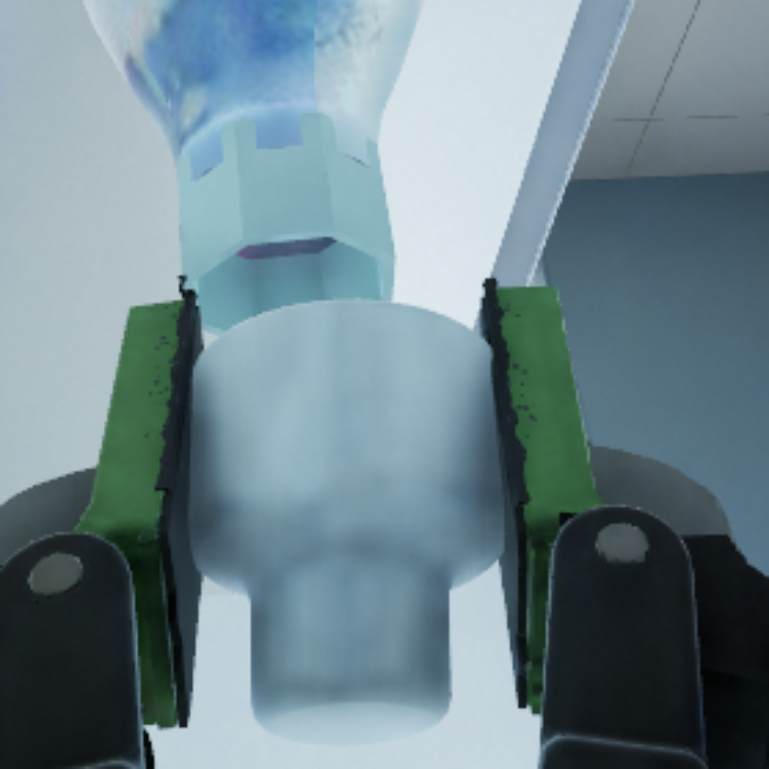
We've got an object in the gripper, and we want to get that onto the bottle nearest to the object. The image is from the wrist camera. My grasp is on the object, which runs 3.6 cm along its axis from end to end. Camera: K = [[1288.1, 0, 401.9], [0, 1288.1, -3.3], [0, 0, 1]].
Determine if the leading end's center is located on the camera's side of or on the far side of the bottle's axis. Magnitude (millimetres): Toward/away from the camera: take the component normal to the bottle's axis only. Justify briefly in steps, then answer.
Leading end at (346, 369), bottle at (290, 292)
Gap along the axis ≈ 18.8 mm
Pushed straight on, it lands at (328, 230)
Its miss has a component of 56.4 px towards the camera
Scale that way ≈ 4.25 px/mm
Offset = 56.4 / 4.25 = 13.3 mm
Final answer: 13.3 mm to the camera's side
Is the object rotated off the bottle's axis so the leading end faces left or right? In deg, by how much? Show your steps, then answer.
Leading end at (346, 369)
30 mm back along its center line: (350, 656)
If it were straight, that would be at (382, 651)
The difference has a component of 31.8 px left
At about 10.29 px/mm, that's 31.8 / 10.29 = 3.1 mm
Its rear end leans asin(3.1 / 30) = 6° that way, so its leading end points right
Final answer: 6 degrees right
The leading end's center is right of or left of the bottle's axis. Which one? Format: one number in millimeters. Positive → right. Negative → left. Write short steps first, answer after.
Leading end at (346, 369), bottle at (290, 292)
Gap along the axis ≈ 18.8 mm
Pushed straight on, it lands at (328, 230)
Its miss has a component of 44.6 px right
Scale that way ≈ 7.92 px/mm
Offset = 44.6 / 7.92 = 5.6 mm
Final answer: +5.6
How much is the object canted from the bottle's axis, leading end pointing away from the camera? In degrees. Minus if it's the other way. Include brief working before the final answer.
If it were straight, the object would be seen about 63° from end-on
It's seen about 64° from end-on
Its rear end leans 64 - 63 = 1° away from the camera, so its leading end points towards the camera
Final answer: -1
